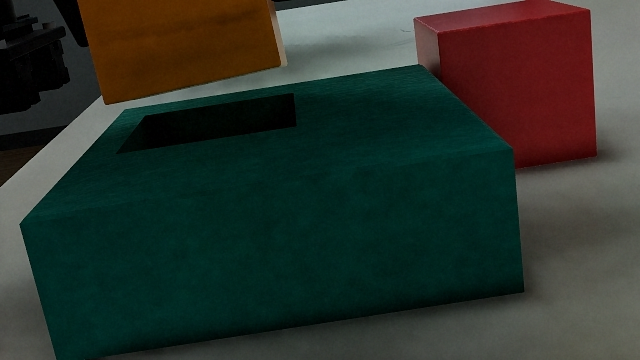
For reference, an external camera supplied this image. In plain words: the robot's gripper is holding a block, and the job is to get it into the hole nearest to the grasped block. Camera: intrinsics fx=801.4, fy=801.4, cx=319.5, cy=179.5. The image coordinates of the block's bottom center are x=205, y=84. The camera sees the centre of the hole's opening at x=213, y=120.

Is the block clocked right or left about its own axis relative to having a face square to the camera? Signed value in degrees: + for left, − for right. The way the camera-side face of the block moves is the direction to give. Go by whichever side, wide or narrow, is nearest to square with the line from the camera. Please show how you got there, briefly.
Across its bottom, its midline runs from x=125, y=102 to x=285, y=65
Square to the camera, that would run from x=123, y=102 to x=285, y=66
So it's rolled about 8° left
Final answer: 8

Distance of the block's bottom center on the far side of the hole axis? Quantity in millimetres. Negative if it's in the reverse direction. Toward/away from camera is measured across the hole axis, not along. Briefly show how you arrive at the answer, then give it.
Bottom at x=205, y=84, hole at x=213, y=120
Gap along the axis ≈ 9.3 mm
Pushed straight in, it lands at x=212, y=120
Its miss has a component of 0.3 px towards the camera
Scale that way ≈ 0.82 px/mm
Offset = 0.3 / 0.82 = 0.4 mm
Final answer: -0.4

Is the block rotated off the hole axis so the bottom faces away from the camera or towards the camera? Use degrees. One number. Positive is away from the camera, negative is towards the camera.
-9

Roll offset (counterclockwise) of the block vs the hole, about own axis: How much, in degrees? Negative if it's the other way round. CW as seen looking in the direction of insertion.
-1

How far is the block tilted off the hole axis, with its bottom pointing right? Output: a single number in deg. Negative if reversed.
3

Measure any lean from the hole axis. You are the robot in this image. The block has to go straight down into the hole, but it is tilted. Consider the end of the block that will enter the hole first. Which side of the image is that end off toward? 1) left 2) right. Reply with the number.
2
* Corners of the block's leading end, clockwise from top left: x=103, y=106, x=281, y=65, x=288, y=65, x=143, y=98
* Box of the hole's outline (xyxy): [115, 92, 296, 154]
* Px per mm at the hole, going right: 4.1
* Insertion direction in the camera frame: [0.15, 0.95, 0.29]
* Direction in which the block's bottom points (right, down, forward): [0.22, 0.97, 0.14]
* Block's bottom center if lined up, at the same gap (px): x=206, y=83
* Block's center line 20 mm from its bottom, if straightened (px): x=189, y=1
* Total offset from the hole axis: 0.4 mm
